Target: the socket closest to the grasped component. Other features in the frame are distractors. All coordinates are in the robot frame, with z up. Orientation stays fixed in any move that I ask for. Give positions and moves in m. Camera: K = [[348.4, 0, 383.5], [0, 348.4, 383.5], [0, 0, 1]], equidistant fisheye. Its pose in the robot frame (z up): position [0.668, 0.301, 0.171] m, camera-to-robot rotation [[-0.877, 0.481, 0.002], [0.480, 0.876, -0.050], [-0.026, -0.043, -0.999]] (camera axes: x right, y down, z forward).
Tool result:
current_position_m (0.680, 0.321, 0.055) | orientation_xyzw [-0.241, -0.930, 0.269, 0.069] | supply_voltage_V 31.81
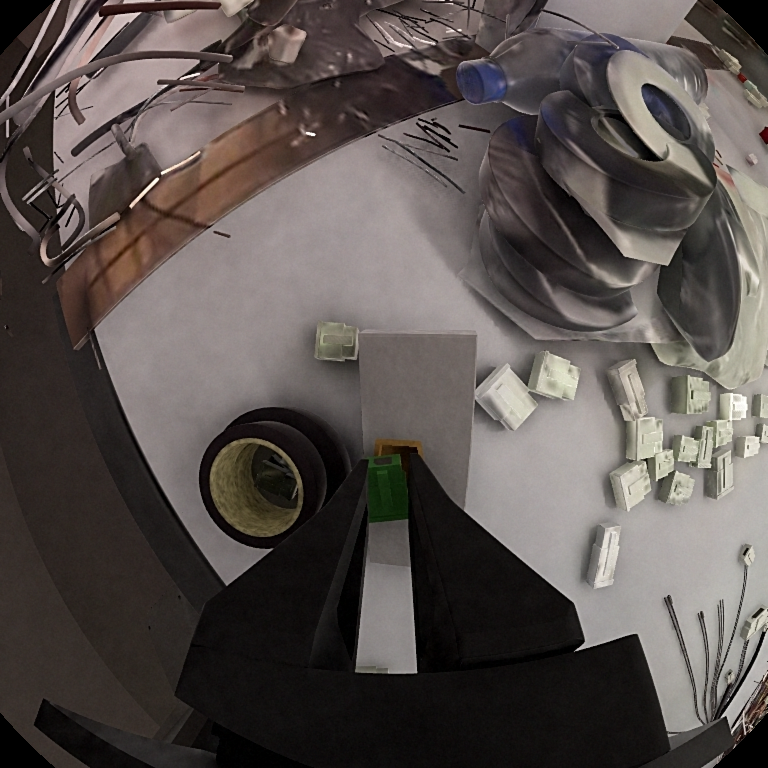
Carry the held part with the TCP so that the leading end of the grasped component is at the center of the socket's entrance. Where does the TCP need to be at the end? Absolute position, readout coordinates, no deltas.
(0.675, 0.321, 0.054)
